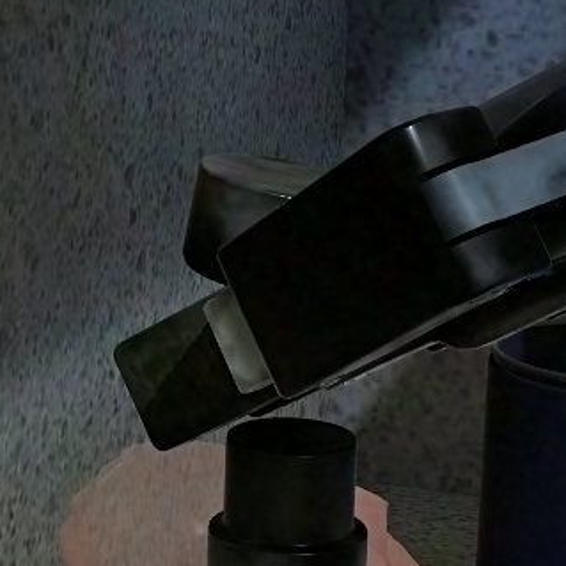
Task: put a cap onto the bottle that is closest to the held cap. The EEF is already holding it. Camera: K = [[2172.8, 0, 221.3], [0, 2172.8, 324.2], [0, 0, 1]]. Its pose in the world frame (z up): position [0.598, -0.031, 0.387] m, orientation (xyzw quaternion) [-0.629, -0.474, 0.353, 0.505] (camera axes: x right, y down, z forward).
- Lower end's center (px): (260, 274)
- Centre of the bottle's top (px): (292, 434)
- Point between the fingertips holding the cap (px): (192, 386)
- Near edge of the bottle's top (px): (291, 454)
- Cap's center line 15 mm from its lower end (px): (277, 196)
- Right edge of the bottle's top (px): (358, 437)
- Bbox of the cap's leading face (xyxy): [181, 249, 339, 301]
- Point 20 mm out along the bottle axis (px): (296, 331)
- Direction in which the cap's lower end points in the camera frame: [-0.19, 0.94, 0.28]
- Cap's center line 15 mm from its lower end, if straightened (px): (263, 194)
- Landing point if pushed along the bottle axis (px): (254, 429)

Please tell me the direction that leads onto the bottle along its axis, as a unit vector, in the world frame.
[0.00, 0.00, -1.00]

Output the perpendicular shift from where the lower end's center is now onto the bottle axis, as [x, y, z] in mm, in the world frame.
[4.5, 5.9, 0.0]

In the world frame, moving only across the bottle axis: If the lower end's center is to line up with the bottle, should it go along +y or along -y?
+y

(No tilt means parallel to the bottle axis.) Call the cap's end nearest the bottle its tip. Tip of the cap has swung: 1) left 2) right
1

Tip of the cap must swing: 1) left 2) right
2

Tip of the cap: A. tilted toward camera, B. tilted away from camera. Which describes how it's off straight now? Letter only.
B

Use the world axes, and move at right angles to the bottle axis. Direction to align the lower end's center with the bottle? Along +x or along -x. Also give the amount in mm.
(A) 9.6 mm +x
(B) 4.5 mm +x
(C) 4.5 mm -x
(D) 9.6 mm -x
B

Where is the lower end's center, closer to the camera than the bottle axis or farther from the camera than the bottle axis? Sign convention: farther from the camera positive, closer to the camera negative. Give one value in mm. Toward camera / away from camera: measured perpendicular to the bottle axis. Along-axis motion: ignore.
2.3

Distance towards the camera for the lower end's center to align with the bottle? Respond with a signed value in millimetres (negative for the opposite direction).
2.3
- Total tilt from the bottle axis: 9.7 degrees
